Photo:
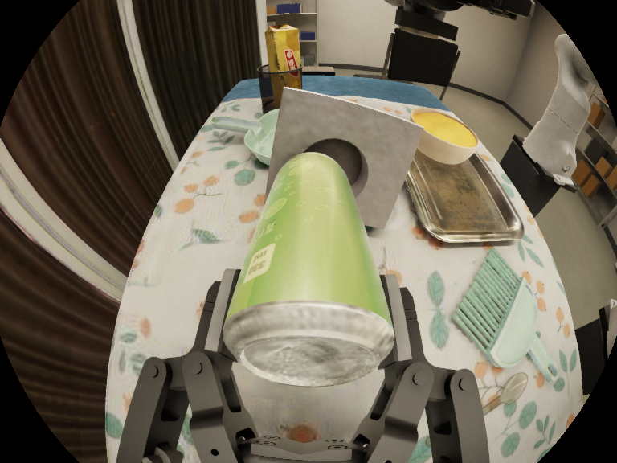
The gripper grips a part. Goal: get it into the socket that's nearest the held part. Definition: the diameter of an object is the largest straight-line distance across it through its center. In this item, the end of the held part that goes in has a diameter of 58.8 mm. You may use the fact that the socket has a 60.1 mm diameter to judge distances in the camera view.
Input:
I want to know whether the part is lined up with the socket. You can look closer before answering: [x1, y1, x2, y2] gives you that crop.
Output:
[150, 90, 480, 420]
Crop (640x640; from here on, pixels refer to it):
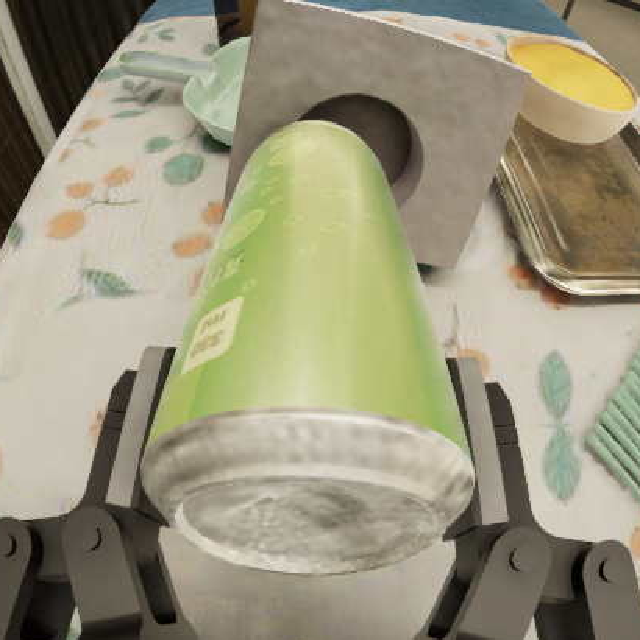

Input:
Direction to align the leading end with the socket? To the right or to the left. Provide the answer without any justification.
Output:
Right

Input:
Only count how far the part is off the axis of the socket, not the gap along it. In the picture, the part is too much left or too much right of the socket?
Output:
Too much left

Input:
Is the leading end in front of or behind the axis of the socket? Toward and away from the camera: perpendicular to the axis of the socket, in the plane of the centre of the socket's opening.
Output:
Behind
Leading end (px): [313, 183]
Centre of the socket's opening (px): [354, 162]
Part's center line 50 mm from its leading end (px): [310, 244]
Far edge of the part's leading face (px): [320, 240]
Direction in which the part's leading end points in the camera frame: [0.03, -0.57, 0.82]
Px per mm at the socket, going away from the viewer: 2.2
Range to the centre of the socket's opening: 18.8 cm
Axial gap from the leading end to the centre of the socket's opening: 6.1 mm
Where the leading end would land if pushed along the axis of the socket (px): [314, 178]
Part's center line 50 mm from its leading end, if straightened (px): [312, 242]
